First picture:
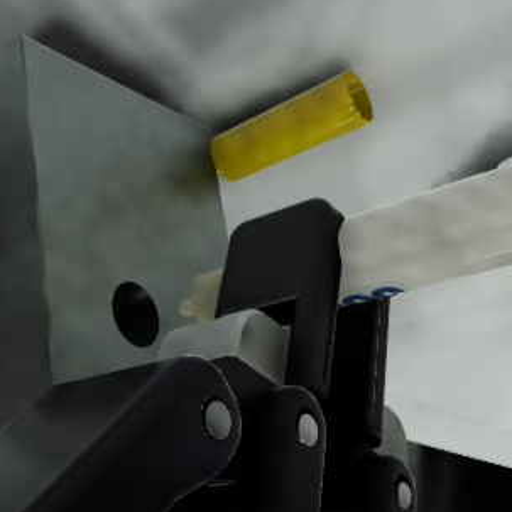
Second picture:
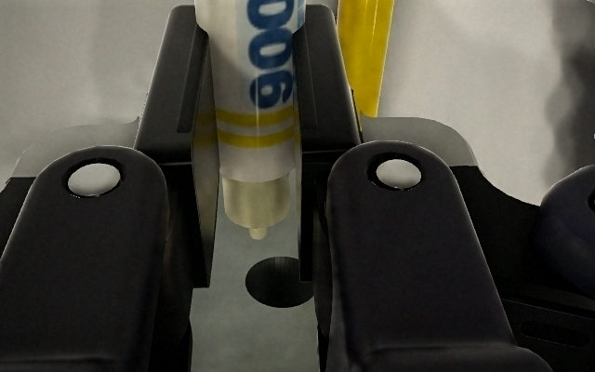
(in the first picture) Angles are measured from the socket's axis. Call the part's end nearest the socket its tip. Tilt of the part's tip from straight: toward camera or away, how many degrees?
Away, 5°

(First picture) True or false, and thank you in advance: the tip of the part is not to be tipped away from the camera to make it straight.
True

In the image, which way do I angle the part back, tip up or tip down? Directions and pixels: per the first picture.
Tip down

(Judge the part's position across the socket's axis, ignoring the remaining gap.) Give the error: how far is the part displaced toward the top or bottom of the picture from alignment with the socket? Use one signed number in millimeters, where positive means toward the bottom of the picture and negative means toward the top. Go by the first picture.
+2.5 mm

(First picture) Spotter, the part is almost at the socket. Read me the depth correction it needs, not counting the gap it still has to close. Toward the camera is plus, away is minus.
-9.2 mm

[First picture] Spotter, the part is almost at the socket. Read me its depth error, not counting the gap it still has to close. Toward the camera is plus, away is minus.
+9.2 mm
